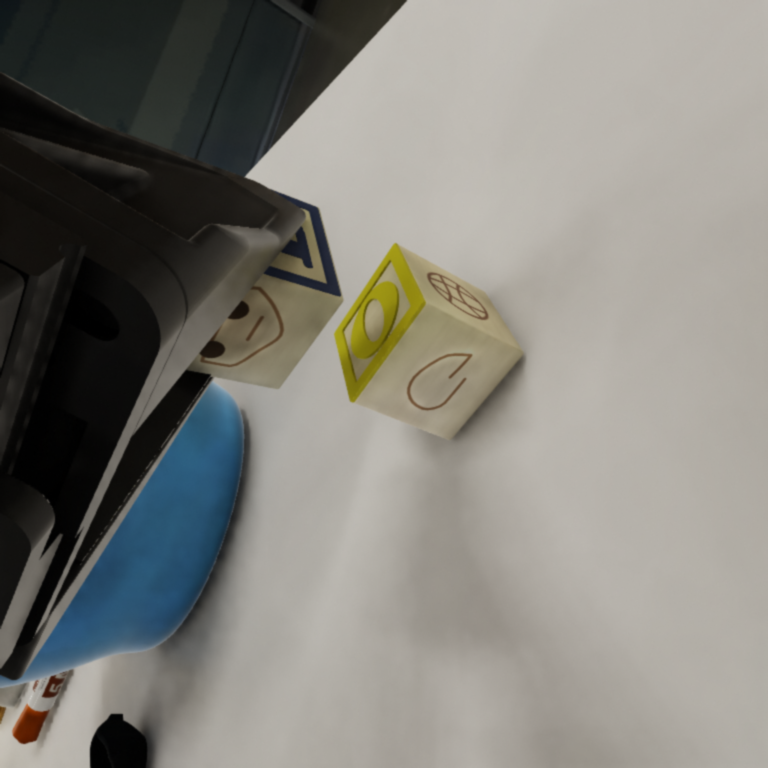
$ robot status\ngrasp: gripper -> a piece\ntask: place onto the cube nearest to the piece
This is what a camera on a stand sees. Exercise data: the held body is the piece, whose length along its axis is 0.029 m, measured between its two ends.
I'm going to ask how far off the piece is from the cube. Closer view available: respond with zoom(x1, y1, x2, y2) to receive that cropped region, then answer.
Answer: zoom(170, 210, 490, 530)
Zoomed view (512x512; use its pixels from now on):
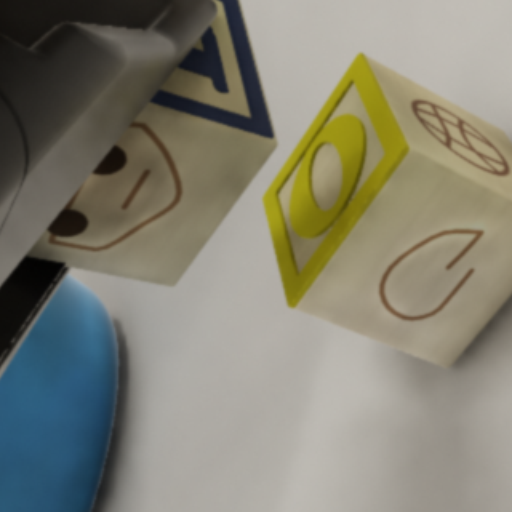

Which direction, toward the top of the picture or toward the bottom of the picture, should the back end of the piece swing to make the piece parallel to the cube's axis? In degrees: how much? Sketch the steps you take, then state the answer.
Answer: Leading end at [207, 142]
10 mm back along its center line: [139, 122]
If it were straight, that would be at [140, 111]
The difference has a component of 10.5 px toward the bottom of the picture
At about 7.71 px/mm, that's 10.5 / 7.71 = 1.4 mm
Its back end leans asin(1.4 / 10) = 8° that way, so its leading end points toward the top of the picture
=> 8° up

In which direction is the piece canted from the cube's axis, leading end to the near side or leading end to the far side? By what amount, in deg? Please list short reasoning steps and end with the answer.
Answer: Leading end at [207, 142]
10 mm back along its center line: [139, 122]
If it were straight, that would be at [140, 111]
The difference has a component of 2.3 px to the near side
At about 1.87 px/mm, that's 2.3 / 1.87 = 1.2 mm
Its back end leans asin(1.2 / 10) = 7° that way, so its leading end points to the far side
=> 7° to the far side

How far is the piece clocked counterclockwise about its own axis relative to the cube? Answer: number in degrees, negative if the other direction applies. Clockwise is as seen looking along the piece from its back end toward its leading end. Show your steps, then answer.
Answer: Across its leading end, its midline runs from [161, 211] to [259, 64]
Matched to the cube, that would run from [164, 225] to [254, 51]
So it's rolled about 12° clockwise
=> -12

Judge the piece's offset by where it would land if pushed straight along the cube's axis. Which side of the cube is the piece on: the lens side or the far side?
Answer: the lens side

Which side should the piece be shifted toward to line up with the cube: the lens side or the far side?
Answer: the far side
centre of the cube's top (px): [324, 175]
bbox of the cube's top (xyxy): [260, 49, 405, 309]
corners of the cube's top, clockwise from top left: [359, 49], [405, 146], [287, 309], [260, 197]
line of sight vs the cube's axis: 66°
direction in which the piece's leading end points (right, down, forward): [0.81, 0.18, 0.55]
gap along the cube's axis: 18.9 mm
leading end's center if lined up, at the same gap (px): [210, 121]
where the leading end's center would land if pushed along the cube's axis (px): [323, 195]
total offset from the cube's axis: 3.8 mm
